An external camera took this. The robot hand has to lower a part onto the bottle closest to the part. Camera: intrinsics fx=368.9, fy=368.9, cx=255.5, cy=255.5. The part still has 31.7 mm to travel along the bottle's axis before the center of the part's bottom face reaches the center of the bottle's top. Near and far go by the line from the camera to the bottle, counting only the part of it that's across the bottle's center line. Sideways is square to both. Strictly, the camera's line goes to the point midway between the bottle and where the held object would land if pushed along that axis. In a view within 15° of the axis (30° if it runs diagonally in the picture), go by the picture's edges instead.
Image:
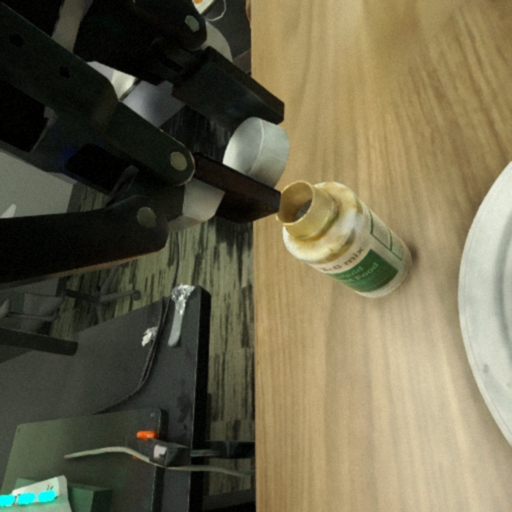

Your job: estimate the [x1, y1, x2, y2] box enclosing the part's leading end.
[246, 126, 290, 199]
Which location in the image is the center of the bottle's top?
(293, 202)
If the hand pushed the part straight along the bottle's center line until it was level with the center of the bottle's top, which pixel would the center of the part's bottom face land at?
(312, 200)
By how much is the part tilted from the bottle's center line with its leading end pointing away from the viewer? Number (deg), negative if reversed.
-8
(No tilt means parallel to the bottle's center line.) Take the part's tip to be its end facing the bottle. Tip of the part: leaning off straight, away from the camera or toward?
Toward
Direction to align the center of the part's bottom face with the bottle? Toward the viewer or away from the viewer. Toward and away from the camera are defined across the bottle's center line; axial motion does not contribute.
away
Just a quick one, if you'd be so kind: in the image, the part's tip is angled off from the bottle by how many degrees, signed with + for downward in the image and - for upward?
-13°
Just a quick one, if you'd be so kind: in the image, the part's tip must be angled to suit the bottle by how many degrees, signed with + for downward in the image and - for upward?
+13°
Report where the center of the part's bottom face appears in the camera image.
(266, 163)
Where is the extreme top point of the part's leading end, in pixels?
(283, 127)
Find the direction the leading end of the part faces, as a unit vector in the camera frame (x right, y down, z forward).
[0.82, 0.21, 0.53]
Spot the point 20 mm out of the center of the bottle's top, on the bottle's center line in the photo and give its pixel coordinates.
(265, 181)
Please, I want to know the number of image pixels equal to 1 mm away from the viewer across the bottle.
1.5
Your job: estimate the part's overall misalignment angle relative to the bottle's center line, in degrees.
15
